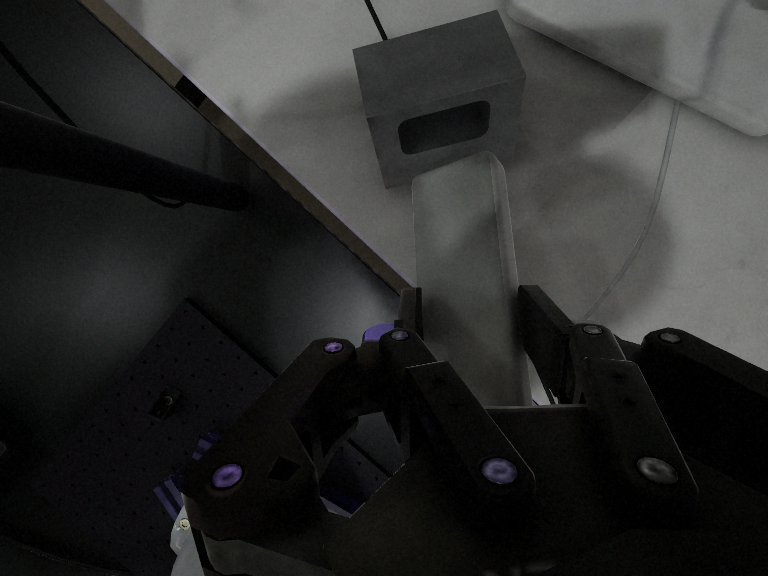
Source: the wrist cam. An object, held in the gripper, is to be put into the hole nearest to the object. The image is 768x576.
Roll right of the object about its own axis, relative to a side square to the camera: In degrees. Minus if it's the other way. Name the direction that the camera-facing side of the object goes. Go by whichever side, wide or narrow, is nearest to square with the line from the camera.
-23
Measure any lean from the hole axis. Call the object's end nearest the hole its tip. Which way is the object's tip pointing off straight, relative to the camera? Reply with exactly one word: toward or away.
toward
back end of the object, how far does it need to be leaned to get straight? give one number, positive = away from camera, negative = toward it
-5°
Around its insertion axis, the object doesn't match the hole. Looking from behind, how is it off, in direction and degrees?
Counter-clockwise by 26°
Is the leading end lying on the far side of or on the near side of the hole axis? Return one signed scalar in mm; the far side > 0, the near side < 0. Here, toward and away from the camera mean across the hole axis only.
0
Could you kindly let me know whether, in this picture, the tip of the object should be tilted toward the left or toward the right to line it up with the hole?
The tip should be tilted toward the left.
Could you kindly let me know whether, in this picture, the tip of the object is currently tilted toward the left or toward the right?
The tip is tilted toward the right.
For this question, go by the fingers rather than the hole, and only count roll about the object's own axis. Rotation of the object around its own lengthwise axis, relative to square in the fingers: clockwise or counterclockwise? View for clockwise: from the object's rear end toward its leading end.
Counterclockwise
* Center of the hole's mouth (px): [444, 129]
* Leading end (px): [456, 169]
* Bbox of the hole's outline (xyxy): [396, 97, 491, 156]
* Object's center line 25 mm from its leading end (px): [460, 220]
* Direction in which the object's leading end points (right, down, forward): [-0.03, -0.96, 0.28]
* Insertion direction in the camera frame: [-0.17, -0.89, 0.42]
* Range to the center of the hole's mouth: 22.1 cm
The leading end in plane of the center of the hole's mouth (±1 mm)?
No
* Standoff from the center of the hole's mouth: 25 mm
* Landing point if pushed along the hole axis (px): [443, 128]
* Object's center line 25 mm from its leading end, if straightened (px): [470, 215]
